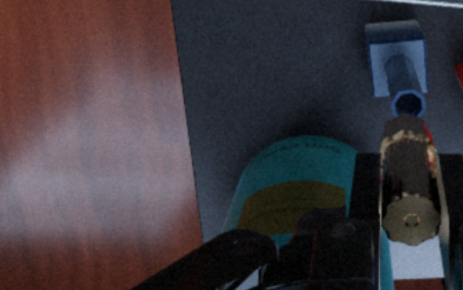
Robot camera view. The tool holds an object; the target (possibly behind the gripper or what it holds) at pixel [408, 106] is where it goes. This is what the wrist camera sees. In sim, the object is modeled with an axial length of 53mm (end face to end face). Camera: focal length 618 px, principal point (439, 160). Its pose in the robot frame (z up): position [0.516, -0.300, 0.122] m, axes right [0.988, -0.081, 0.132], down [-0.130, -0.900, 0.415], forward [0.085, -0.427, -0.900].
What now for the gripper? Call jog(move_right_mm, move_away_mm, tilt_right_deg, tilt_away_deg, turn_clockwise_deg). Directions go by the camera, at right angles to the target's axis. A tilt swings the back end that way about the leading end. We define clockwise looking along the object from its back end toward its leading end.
jog(3.5, 0.4, 3, 0, 0)

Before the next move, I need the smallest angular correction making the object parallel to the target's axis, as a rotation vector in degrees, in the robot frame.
[-1, 3, 0]

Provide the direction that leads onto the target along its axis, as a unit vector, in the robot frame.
[0.00, 0.00, -1.00]

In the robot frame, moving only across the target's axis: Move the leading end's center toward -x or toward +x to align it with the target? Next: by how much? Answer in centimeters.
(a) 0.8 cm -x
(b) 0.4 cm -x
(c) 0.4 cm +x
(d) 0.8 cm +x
c

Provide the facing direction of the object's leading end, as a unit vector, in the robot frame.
[0.06, 0.01, -1.00]

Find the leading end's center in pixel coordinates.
(405, 136)

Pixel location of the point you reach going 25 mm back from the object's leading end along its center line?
(408, 170)

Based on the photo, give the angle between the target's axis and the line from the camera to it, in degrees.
20

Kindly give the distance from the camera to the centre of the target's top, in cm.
23.1 cm

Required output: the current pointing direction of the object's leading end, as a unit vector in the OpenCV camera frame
[-0.08, -0.43, 0.90]

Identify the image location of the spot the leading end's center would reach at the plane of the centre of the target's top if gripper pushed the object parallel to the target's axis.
(399, 107)

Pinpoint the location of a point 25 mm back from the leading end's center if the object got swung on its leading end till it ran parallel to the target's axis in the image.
(412, 169)
